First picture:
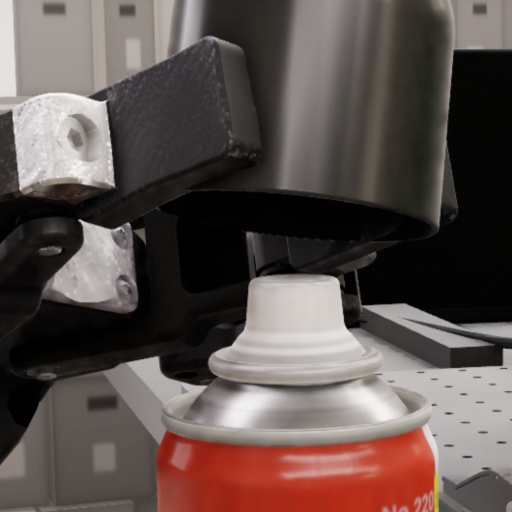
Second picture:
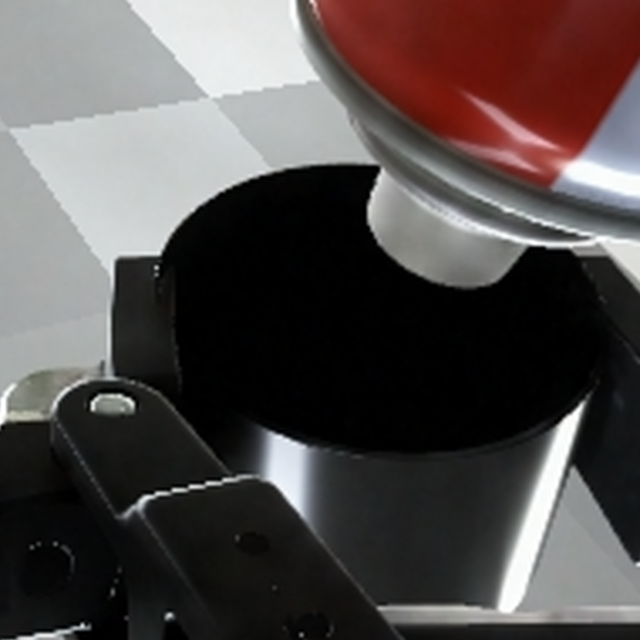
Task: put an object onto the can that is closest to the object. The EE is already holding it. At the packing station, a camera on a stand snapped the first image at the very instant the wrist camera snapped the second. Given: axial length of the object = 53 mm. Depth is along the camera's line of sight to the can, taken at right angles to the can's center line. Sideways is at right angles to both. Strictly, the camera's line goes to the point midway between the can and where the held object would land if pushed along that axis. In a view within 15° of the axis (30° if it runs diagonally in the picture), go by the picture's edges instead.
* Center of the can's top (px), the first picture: [294, 278]
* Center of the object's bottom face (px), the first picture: [293, 217]
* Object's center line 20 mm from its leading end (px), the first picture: [305, 109]
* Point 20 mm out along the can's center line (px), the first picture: [292, 169]
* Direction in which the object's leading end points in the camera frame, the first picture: [-0.10, 0.99, -0.10]
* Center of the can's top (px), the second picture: [436, 238]
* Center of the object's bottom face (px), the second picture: [374, 290]
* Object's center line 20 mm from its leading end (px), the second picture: [357, 407]
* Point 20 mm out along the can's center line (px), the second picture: [370, 355]
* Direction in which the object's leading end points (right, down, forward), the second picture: [-0.03, -0.80, -0.60]
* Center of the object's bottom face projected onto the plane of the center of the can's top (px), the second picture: [412, 220]
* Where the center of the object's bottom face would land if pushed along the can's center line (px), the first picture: [295, 280]
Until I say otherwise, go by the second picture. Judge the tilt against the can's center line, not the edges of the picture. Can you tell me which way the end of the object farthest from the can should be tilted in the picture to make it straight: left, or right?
Left
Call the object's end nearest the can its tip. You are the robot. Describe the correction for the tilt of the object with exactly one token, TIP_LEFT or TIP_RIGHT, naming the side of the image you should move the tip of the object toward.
TIP_RIGHT
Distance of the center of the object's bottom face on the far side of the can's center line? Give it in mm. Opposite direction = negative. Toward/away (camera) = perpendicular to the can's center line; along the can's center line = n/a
0.9
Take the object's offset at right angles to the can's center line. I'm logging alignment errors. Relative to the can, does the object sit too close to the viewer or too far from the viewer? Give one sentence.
It sits too far from the viewer.
